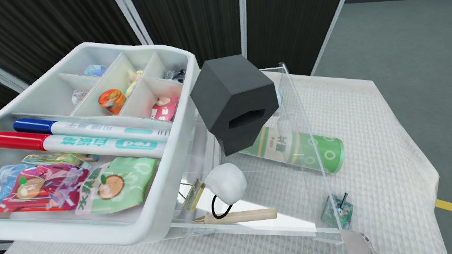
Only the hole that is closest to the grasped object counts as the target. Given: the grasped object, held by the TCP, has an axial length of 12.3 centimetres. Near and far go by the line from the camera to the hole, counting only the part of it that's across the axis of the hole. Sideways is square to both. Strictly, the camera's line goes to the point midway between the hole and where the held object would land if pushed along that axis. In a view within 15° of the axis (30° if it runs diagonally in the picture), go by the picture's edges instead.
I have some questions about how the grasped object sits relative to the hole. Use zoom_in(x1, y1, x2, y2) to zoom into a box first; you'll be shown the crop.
zoom_in(170, 14, 410, 254)
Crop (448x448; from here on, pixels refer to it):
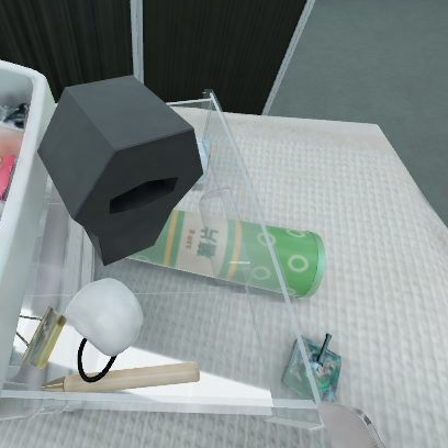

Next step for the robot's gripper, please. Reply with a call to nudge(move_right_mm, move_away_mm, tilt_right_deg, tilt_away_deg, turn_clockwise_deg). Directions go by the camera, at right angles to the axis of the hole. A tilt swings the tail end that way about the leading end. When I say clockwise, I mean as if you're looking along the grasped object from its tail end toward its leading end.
nudge(-6.7, 8.7, 17, -6, 0)

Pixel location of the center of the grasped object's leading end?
(336,404)

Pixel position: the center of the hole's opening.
(144,194)

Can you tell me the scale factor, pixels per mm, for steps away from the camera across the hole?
1.0

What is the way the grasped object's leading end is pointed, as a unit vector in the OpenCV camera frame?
[-0.24, -0.88, 0.41]

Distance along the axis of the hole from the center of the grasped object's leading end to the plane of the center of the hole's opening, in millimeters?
101.4 mm

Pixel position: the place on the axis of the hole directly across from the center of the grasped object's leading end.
(311,408)

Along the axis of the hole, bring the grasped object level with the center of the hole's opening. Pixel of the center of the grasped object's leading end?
(148,179)
